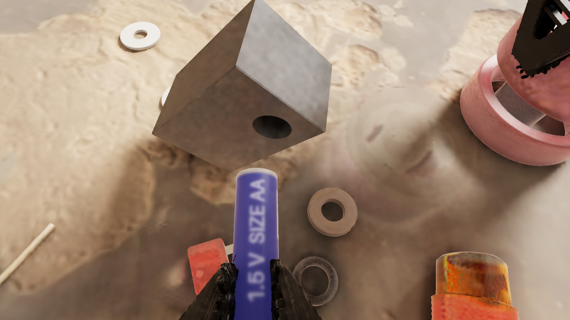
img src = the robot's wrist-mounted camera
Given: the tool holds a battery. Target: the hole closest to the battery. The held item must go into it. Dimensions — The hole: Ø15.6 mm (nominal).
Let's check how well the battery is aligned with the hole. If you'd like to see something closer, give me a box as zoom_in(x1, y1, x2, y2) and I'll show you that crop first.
zoom_in(150, 10, 460, 320)
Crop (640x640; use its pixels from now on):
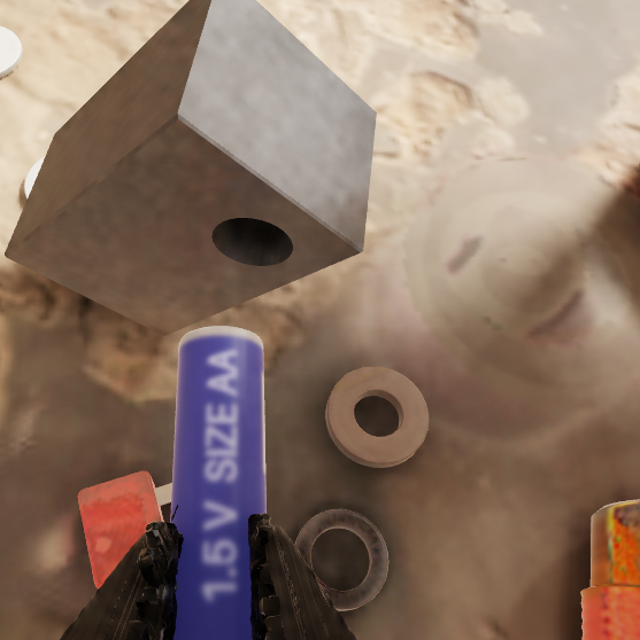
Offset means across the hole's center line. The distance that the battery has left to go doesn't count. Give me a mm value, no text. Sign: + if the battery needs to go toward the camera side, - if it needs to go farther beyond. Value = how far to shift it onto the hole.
2.1
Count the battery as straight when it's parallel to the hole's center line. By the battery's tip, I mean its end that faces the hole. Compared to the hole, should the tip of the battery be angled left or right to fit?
Right.
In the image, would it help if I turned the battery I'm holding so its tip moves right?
Yes
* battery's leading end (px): (221,335)
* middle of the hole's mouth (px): (252,243)
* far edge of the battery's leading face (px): (218,351)
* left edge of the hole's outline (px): (212,234)
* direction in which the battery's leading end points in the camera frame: [-0.03, -0.88, 0.47]
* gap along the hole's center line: 19.5 mm
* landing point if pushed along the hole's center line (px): (240,246)
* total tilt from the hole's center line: 10°
